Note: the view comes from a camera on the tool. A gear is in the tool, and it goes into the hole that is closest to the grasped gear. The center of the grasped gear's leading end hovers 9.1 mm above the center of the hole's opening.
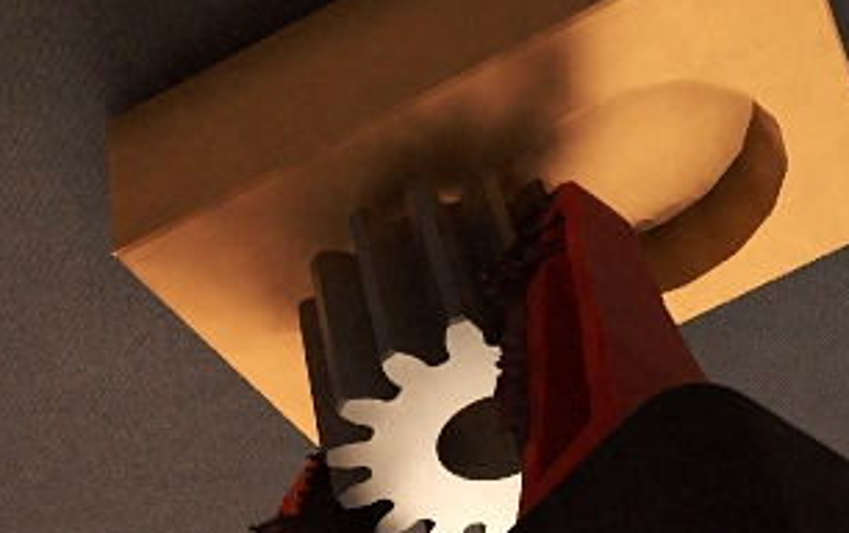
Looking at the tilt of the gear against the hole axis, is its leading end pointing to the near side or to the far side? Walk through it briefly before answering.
Leading end at [455, 292]
20 mm back along its center line: [489, 403]
If it were straight, that would be at [490, 411]
The difference has a component of 8.2 px to the near side
At about 4.82 px/mm, that's 8.2 / 4.82 = 1.7 mm
Its rear end leans asin(1.7 / 20) = 5° that way, so its leading end points to the far side
Answer: Far side
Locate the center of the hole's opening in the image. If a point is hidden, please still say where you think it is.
[640, 201]
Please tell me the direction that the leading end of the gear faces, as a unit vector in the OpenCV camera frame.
[-0.21, -0.59, 0.78]
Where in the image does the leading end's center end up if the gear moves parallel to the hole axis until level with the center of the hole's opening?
[441, 244]
